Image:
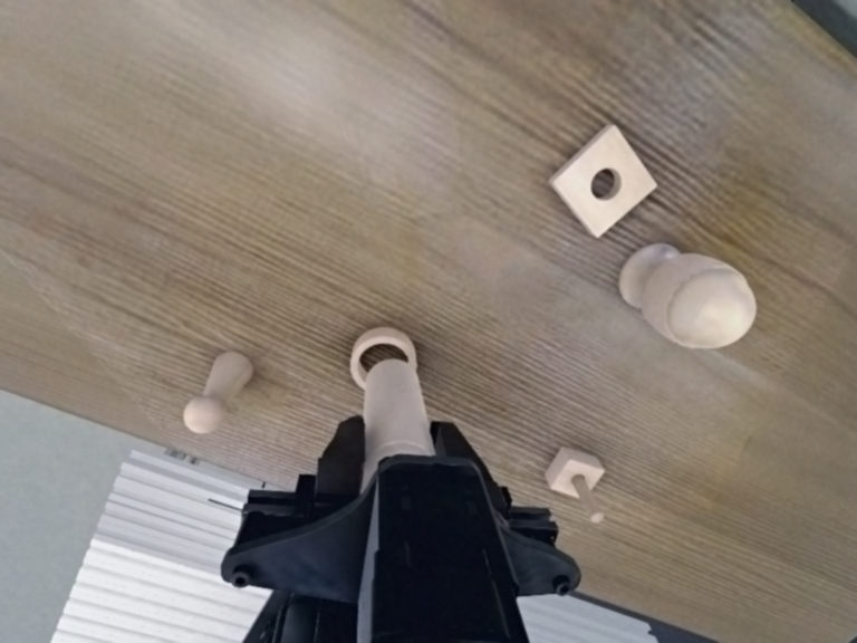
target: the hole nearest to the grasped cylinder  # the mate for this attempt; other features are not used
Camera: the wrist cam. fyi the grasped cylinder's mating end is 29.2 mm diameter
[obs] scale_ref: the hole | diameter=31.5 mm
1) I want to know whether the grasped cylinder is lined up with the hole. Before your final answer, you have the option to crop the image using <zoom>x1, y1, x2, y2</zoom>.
<zoom>310, 290, 530, 510</zoom>
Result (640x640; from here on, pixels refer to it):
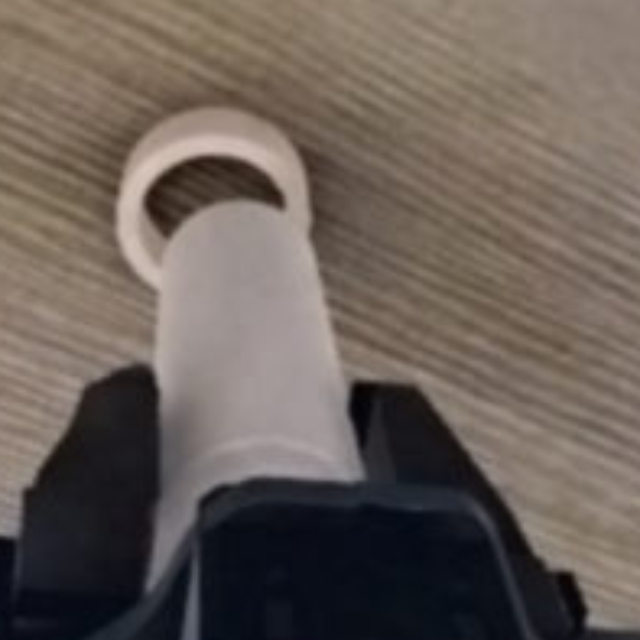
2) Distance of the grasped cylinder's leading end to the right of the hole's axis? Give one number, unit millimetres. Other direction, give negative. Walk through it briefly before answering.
Leading end at (238, 272), hole at (214, 223)
Gap along the axis ≈ 30.1 mm
Pushed straight in, it lands at (237, 199)
Its miss has a component of 23.6 px right
Scale that way ≈ 4.78 px/mm
Offset = 23.6 / 4.78 = 4.9 mm
Answer: 4.9
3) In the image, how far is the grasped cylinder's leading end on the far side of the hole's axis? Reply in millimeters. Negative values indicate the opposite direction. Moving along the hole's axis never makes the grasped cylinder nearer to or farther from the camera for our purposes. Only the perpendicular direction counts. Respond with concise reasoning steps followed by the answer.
Leading end at (238, 272), hole at (214, 223)
Gap along the axis ≈ 30.1 mm
Pushed straight in, it lands at (237, 199)
Its miss has a component of 24.3 px to the near side
Scale that way ≈ 4.23 px/mm
Offset = 24.3 / 4.23 = 5.7 mm
Answer: -5.7
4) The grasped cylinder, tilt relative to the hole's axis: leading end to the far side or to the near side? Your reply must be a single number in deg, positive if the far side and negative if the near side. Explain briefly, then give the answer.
If it were straight, the grasped cylinder would be seen about 30° from end-on
It's seen about 23° from end-on
Its rear end leans 30 - 23 = 7° to the near side, so its leading end points to the far side
Answer: 7
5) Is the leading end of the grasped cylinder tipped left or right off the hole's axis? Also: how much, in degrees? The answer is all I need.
Left, 1°
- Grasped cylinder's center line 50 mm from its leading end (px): (248, 398)
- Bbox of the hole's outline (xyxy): [138, 156, 288, 288]
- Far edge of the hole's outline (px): (214, 289)
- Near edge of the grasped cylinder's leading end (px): (239, 199)
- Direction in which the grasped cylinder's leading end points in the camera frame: [-0.10, -0.26, 0.96]
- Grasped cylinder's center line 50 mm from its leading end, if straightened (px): (241, 436)
